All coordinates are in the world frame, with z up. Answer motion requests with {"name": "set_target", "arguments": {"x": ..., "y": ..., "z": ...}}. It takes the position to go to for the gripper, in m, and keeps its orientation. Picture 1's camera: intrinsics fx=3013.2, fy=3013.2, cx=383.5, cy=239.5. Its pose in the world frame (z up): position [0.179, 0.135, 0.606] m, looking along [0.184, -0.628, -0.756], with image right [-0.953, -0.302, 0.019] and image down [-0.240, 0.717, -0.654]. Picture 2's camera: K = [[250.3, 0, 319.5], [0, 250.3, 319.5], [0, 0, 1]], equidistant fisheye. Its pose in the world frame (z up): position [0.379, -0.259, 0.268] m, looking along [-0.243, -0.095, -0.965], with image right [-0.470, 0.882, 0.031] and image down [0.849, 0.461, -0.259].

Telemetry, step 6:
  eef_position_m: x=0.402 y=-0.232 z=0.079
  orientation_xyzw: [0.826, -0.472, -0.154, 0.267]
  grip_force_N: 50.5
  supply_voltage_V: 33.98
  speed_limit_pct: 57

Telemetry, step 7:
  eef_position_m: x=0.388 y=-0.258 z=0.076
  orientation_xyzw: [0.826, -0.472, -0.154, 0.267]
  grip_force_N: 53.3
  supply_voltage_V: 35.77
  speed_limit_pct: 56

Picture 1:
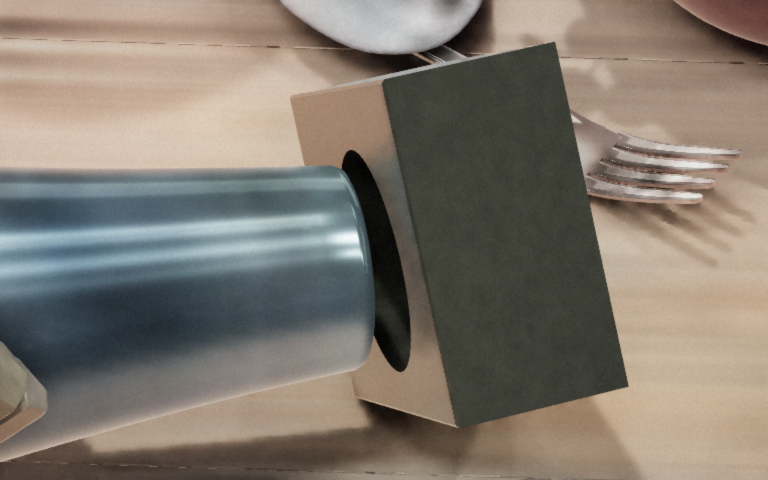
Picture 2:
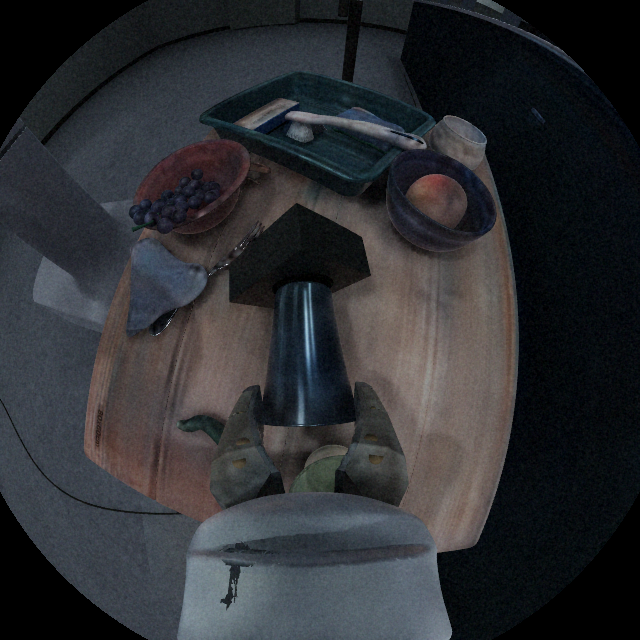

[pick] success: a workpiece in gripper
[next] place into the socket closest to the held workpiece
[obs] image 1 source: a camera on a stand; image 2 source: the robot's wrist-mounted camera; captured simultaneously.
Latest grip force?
53.3 N

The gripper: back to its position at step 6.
{"name": "set_target", "arguments": {"x": 0.402, "y": -0.232, "z": 0.079}}

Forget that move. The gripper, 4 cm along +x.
{"name": "set_target", "arguments": {"x": 0.428, "y": -0.258, "z": 0.076}}

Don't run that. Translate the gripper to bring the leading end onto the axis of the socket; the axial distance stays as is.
{"name": "set_target", "arguments": {"x": 0.388, "y": -0.258, "z": 0.076}}
